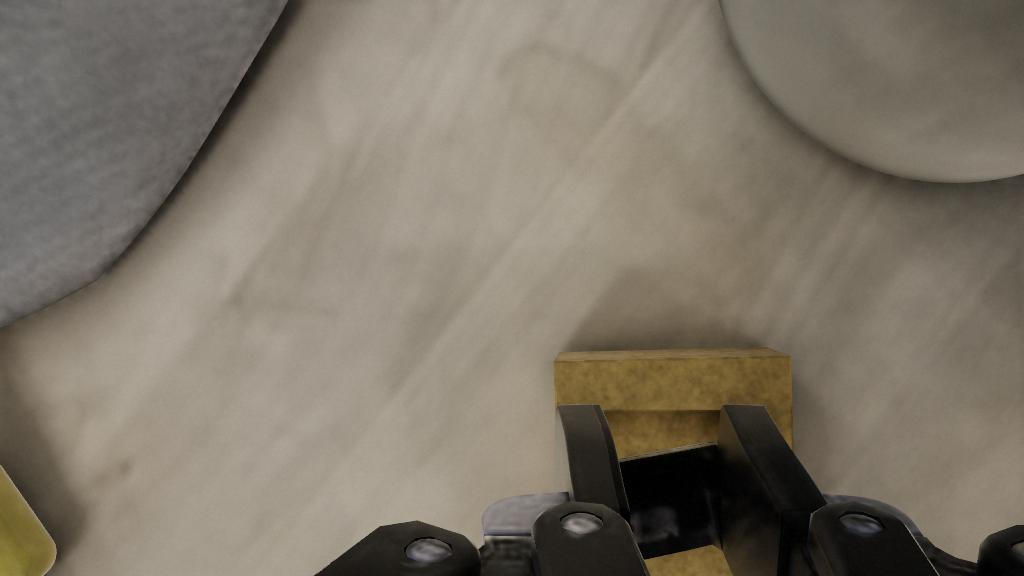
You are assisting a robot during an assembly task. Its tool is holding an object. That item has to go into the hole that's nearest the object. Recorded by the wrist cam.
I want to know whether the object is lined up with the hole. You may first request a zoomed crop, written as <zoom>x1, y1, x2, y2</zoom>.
<zoom>470, 246, 800, 576</zoom>
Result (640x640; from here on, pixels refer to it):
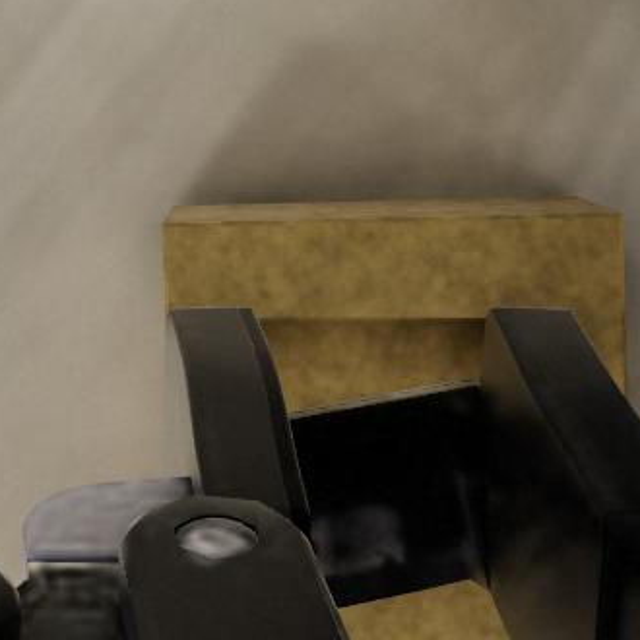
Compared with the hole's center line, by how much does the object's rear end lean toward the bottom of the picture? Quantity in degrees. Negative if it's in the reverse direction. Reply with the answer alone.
-1
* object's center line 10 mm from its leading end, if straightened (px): (366, 523)
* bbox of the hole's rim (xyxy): [235, 313, 522, 533]
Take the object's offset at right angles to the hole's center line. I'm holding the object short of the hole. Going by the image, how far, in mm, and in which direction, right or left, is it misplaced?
2.9 mm, left
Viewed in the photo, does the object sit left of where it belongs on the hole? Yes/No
Yes
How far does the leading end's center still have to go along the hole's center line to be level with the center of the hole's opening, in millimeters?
Unclear from nearly end-on: roughly 7 to 28 mm. A look from the side would help.
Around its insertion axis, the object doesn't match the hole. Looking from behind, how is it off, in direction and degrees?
Counter-clockwise by 10°
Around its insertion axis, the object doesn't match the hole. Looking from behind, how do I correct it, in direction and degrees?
Clockwise by 10°
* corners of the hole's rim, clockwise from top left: (235, 319), (515, 313), (522, 530), (242, 533)
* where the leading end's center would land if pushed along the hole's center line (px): (347, 453)
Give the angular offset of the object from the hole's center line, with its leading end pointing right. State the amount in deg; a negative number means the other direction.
-7
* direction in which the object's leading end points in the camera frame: [-0.04, 0.02, 1.00]
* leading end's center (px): (359, 498)
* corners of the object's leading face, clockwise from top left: (208, 427), (469, 373), (509, 568), (248, 624)
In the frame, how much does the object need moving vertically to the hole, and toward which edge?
2.9 mm, toward the top edge
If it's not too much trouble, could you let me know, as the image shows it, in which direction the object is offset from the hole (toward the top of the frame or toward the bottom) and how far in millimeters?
Toward the bottom of the frame, 2.9 mm
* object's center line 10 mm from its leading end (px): (382, 521)
